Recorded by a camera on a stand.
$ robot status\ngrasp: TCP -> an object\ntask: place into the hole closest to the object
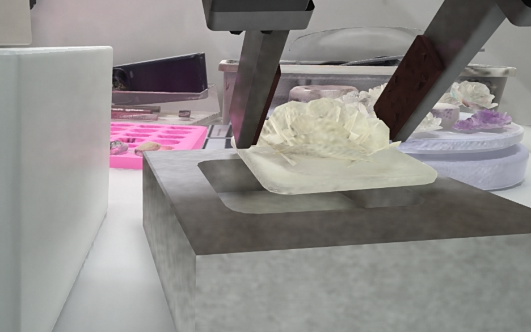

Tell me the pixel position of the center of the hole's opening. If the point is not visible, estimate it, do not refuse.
[293, 178]
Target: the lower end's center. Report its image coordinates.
[318, 159]
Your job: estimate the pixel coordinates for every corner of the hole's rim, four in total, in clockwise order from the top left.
[186, 160], [332, 155], [438, 204], [233, 215]
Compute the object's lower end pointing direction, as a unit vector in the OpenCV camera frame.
[0.01, 0.96, 0.26]
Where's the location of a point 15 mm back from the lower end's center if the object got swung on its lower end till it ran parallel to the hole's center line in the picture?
[321, 121]
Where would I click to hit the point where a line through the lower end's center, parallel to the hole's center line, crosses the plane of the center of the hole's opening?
[318, 169]
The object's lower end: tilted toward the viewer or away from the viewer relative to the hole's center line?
away
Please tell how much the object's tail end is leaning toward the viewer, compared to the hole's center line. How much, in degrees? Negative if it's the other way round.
5.3
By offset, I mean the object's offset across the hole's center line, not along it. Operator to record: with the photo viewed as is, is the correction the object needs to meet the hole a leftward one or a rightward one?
Leftward
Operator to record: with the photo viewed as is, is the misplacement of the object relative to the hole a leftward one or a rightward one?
Rightward
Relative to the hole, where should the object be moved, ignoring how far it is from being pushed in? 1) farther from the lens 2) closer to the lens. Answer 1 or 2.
2
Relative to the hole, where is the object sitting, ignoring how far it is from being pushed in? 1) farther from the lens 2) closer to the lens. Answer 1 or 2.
1
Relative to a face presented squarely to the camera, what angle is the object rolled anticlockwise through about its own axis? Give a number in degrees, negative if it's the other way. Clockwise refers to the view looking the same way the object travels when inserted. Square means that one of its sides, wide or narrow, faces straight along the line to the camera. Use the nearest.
26.1
